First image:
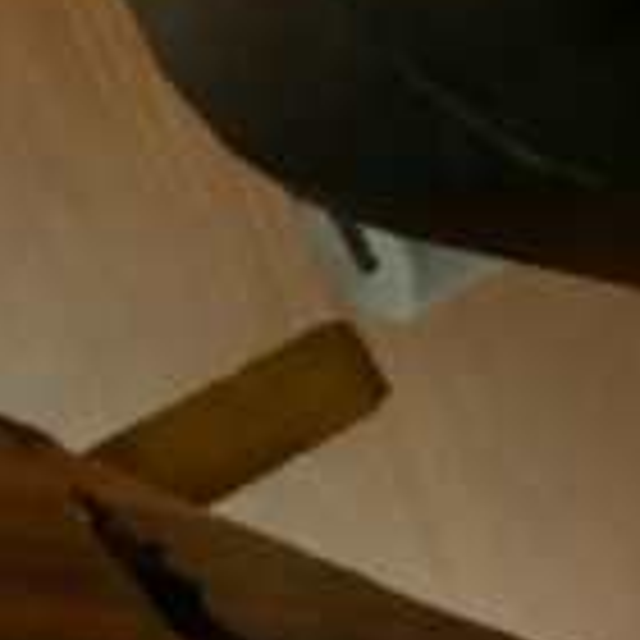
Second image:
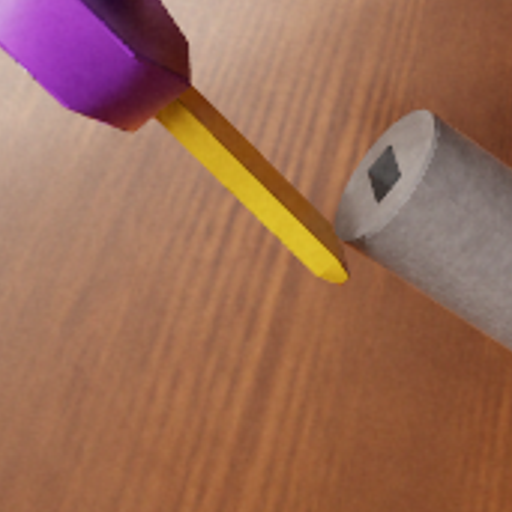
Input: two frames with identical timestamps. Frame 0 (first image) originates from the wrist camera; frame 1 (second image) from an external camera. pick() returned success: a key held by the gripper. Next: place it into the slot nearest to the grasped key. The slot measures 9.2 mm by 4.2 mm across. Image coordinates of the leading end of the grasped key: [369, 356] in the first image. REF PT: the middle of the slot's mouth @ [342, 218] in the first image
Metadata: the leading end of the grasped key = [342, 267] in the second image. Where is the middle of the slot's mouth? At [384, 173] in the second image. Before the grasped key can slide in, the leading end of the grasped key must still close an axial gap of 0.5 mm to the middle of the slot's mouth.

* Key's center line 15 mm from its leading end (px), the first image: [216, 441]
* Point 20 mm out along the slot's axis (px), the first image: [106, 341]
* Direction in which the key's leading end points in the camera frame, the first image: [0.80, -0.41, 0.44]
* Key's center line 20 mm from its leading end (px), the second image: [213, 140]
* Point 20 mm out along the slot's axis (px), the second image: [237, 74]
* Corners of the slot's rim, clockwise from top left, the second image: [390, 143], [401, 176], [377, 205], [367, 170]
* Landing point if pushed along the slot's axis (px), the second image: [346, 269]
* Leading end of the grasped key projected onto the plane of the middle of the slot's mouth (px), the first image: [374, 353]

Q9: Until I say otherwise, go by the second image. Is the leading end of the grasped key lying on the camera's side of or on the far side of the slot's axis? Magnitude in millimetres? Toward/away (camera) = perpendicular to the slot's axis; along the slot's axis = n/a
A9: 7 mm to the camera's side

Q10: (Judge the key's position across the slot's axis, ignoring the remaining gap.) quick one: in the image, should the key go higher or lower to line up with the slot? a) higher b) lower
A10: a

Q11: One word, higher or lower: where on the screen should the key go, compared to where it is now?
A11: higher

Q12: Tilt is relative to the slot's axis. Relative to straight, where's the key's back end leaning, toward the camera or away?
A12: It's leaning toward the camera.

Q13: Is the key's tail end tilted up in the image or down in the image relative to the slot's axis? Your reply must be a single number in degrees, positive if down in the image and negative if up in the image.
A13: -11

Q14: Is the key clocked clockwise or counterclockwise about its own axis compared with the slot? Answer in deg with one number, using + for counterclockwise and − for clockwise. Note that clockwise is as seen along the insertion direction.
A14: 1

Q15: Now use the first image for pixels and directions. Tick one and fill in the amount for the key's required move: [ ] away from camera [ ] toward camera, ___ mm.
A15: Toward camera, 8 mm

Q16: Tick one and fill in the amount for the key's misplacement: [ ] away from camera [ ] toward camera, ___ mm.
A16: Away from camera, 8 mm
